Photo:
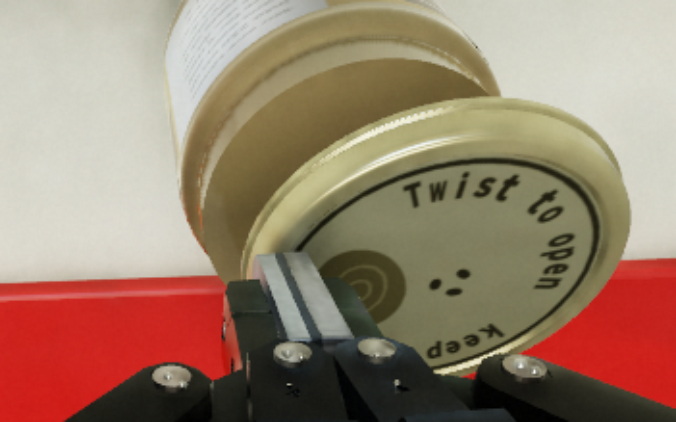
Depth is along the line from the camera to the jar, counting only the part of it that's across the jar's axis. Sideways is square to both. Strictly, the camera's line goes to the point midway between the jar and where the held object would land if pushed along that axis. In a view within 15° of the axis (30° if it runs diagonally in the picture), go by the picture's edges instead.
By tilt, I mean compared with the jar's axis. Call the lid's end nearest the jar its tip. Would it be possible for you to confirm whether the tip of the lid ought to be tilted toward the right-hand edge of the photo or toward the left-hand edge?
It ought to be tilted toward the left-hand edge.
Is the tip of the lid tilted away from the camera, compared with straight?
No
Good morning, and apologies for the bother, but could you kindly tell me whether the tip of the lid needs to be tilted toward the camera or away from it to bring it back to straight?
Away
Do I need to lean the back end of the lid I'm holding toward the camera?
Yes.
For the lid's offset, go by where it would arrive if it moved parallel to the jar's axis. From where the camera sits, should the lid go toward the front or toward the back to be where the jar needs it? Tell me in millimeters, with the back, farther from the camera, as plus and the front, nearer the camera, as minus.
-6.3 mm
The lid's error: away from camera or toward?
Away from the camera.
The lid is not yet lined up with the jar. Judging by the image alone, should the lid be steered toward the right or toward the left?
Toward the left
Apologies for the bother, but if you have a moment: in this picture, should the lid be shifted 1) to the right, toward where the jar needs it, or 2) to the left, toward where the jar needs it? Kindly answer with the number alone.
2
